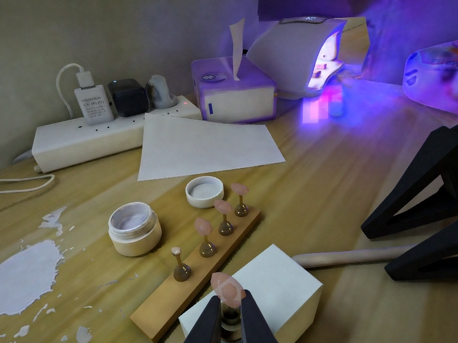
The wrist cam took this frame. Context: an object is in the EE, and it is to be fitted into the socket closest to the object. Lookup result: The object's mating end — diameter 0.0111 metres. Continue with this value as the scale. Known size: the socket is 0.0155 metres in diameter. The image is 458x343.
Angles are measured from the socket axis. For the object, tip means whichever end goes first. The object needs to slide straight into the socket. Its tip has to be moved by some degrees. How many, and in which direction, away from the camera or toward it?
5 degrees, toward the camera.
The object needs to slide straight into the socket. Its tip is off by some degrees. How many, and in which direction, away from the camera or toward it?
5 degrees, away from the camera.
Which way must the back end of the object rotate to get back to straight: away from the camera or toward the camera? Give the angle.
Away from the camera, 5°
